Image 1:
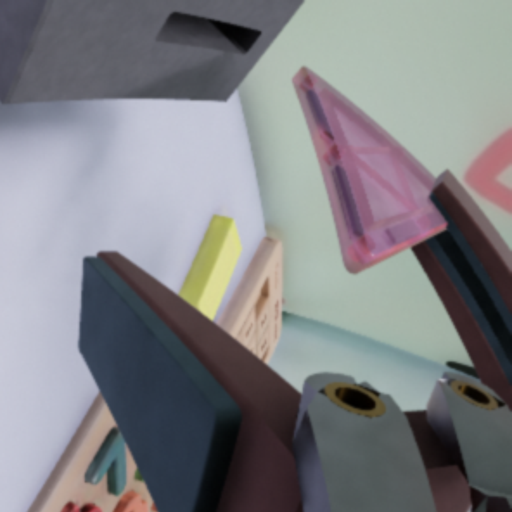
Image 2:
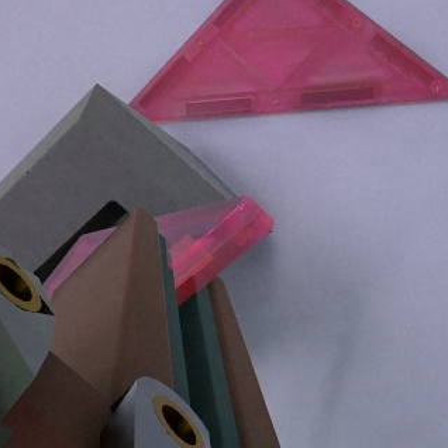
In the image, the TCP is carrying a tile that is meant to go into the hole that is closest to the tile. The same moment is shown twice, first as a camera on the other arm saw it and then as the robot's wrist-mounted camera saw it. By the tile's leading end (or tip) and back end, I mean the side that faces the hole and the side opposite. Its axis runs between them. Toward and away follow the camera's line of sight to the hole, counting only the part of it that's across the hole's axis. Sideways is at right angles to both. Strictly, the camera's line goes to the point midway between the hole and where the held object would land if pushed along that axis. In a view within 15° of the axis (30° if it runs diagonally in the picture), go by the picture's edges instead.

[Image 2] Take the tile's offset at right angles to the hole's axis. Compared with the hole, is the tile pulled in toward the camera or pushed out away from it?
Pulled in
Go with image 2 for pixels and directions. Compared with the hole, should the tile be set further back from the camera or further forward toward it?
Further back
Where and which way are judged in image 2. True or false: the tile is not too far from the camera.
True
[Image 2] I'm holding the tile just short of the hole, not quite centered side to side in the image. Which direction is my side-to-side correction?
Leftward.
